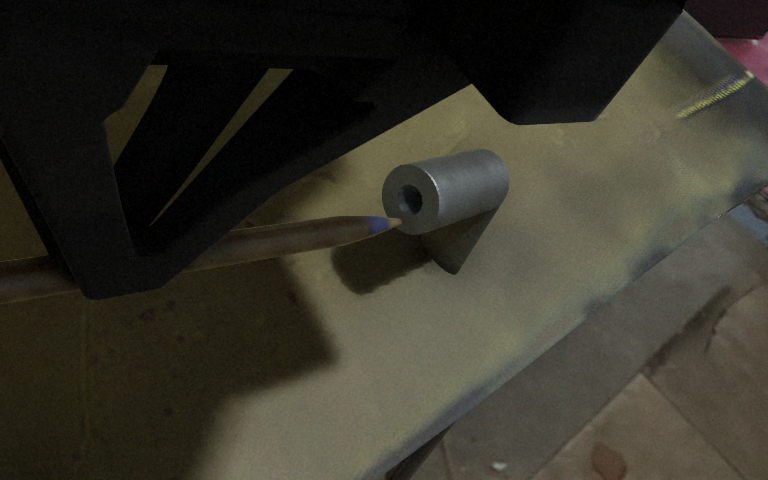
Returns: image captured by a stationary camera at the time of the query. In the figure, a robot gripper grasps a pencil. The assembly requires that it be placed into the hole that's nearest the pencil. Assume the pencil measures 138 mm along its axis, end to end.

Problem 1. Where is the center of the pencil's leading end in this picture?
(399, 221)
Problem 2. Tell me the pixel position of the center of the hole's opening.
(409, 200)
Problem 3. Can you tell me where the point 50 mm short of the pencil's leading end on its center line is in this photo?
(224, 248)
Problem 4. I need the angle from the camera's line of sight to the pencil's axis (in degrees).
47 deg
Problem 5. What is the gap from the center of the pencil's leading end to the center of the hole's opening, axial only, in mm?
4.2 mm
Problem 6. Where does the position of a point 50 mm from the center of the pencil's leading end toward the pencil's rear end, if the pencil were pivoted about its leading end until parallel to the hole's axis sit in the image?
(249, 269)
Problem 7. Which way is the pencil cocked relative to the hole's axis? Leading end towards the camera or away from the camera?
towards
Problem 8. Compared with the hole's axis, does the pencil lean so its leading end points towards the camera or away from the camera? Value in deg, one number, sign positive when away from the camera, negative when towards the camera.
-8
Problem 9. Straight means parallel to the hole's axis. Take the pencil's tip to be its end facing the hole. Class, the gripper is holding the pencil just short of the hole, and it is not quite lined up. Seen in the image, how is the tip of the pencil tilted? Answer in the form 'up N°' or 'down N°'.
down 6°
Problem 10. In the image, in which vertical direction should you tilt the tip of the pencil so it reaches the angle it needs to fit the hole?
Up
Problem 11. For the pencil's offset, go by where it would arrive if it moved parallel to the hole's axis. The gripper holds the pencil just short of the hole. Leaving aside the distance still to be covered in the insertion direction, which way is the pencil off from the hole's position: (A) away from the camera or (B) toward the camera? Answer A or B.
A
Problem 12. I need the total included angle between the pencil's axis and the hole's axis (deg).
10 deg
